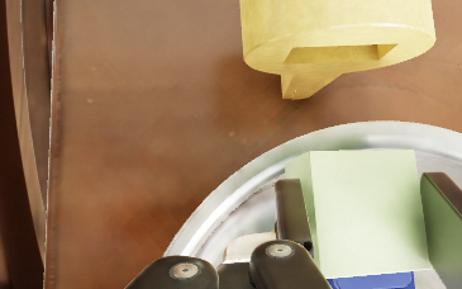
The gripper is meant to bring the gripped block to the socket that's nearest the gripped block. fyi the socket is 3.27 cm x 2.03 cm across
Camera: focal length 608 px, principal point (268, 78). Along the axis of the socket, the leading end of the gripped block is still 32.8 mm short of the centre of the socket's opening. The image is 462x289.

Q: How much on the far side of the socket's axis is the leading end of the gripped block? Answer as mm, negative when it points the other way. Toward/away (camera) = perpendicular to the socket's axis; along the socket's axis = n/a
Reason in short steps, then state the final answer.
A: Leading end at (348, 156), socket at (338, 54)
Gap along the axis ≈ 32.8 mm
Pushed straight in, it lands at (336, 44)
Its miss has a component of 10.4 px nearer to the camera
Scale that way ≈ 0.82 px/mm
Offset = 10.4 / 0.82 = 12.7 mm
Final answer: -12.7
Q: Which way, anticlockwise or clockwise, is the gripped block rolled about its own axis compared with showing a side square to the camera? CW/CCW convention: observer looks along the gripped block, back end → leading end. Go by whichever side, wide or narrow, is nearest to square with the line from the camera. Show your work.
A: Across its leading end, its midline runs from (296, 157) to (397, 155)
Square to the camera, that would run from (292, 161) to (404, 151)
So it's rolled about 27° clockwise
Final answer: clockwise
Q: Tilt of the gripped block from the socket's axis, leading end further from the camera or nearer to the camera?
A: further
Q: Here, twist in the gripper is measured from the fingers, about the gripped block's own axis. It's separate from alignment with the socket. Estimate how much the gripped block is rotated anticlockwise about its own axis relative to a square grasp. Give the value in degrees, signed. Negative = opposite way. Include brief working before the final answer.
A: Across its leading end, its midline runs from (296, 157) to (397, 155)
Square in the fingers, that would run from (292, 160) to (403, 152)
So it's rolled about 16° clockwise
Final answer: -16
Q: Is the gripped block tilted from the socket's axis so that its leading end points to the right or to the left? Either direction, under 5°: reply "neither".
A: neither
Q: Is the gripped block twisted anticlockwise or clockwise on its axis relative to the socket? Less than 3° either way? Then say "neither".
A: clockwise
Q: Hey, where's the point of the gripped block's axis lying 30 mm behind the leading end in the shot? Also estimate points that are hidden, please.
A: (360, 267)
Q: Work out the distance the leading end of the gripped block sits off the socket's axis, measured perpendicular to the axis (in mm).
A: 12.7 mm
